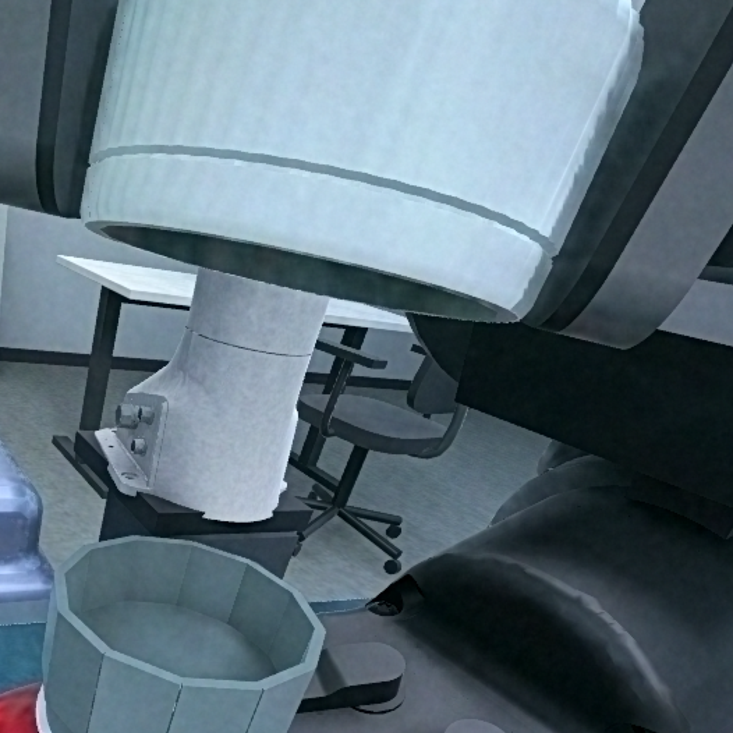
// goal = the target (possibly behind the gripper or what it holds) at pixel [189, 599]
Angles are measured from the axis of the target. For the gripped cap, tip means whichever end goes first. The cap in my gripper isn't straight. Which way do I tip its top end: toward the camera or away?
Toward the camera.
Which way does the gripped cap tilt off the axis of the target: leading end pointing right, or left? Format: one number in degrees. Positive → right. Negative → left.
-1
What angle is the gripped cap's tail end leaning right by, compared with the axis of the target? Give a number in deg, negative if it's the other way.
1
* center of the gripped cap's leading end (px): [289, 274]
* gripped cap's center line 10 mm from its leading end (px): [328, 147]
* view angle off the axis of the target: 60°
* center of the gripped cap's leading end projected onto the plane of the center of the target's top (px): [190, 601]
